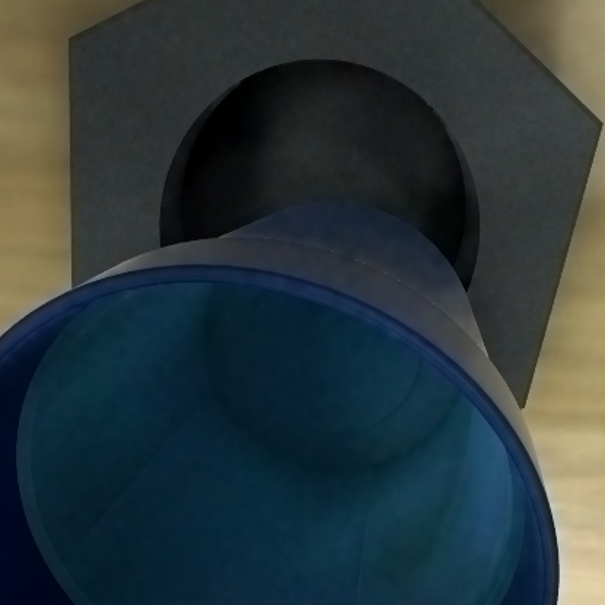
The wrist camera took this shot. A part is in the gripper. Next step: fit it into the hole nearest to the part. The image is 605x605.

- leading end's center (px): (334, 345)
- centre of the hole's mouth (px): (318, 241)
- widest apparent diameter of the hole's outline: 334 px
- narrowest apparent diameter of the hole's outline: 319 px
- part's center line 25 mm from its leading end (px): (313, 394)
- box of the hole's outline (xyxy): [159, 60, 480, 392]
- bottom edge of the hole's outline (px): (319, 393)
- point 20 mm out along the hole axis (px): (314, 266)
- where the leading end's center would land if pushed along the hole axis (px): (335, 335)
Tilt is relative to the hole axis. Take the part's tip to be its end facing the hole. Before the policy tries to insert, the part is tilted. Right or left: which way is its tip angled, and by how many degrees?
Right, 8 degrees
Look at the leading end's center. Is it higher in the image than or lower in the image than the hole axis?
lower
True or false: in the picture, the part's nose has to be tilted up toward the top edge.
False
